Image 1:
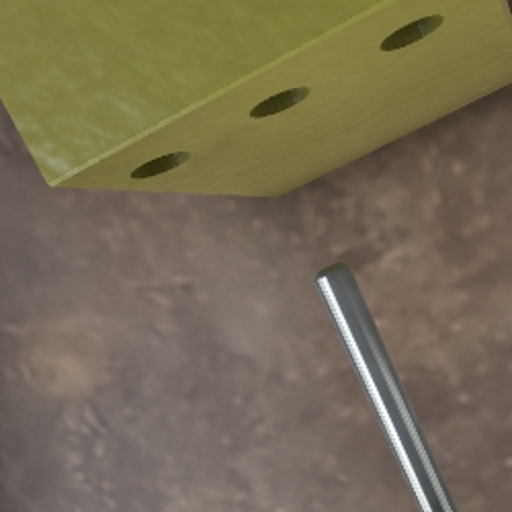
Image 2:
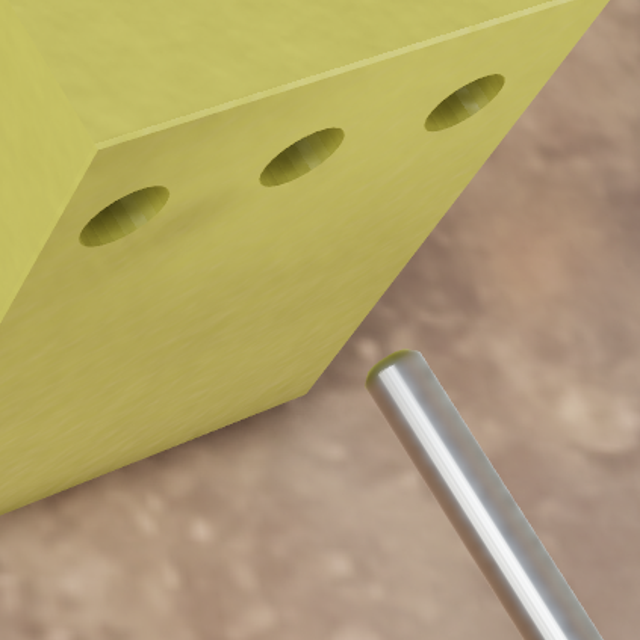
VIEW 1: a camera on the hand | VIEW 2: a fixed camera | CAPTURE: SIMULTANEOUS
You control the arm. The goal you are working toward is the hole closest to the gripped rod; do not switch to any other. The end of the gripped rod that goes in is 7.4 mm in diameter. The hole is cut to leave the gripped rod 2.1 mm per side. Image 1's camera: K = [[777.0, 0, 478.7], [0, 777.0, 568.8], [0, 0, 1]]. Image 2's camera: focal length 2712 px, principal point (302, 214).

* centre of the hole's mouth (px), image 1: (280, 102)
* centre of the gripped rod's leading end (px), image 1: (328, 266)
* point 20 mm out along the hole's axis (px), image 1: (330, 220)
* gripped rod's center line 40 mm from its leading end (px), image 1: (416, 459)
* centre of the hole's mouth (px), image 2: (302, 157)
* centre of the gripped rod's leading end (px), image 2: (387, 362)
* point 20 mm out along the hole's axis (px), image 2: (390, 296)
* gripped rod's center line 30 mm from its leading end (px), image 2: (529, 586)
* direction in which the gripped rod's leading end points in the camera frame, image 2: [-0.51, -0.81, 0.30]
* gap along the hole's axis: 2.68 cm
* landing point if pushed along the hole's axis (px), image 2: (269, 172)
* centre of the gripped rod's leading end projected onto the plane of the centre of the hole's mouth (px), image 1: (261, 114)
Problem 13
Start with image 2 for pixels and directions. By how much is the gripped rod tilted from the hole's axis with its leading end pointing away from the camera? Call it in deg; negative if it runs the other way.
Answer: -1
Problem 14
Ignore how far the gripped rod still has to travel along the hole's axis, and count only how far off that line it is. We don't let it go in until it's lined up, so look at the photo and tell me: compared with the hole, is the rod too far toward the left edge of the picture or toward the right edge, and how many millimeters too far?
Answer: Toward the left edge, 4.2 mm
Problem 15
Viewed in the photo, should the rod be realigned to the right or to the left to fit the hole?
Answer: Right
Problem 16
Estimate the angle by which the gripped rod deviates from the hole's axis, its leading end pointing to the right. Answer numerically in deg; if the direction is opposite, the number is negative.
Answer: 0
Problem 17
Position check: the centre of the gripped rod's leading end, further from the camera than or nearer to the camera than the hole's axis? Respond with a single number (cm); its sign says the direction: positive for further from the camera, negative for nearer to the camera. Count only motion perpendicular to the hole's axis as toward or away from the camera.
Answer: -0.15
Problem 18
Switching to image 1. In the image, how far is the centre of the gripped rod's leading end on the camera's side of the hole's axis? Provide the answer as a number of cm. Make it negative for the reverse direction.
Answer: -0.24
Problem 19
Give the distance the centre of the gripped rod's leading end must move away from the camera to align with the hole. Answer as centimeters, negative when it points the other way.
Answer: -0.24
